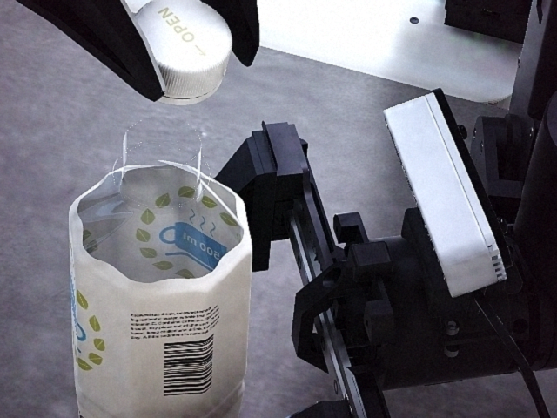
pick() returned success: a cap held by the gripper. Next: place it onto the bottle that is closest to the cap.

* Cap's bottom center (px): (174, 65)
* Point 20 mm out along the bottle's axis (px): (163, 94)
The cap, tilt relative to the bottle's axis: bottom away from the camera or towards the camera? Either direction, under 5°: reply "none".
Away
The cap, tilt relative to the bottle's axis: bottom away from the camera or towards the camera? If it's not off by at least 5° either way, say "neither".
Away
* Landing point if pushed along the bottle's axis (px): (171, 143)
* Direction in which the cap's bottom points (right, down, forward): [-0.22, 0.54, 0.81]
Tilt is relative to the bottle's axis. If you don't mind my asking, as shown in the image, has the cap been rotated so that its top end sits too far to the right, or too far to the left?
Its top end sits 8° too far to the right.
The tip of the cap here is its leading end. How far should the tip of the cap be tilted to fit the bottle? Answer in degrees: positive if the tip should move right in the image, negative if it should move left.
+8°
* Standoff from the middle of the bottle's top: 31.9 mm
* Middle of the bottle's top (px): (162, 142)
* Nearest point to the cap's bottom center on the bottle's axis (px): (164, 63)
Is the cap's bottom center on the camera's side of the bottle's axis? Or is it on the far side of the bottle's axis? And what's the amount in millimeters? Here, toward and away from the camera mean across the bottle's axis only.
0.6 mm to the camera's side
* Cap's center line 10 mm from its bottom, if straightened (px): (175, 39)
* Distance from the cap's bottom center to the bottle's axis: 2.9 mm
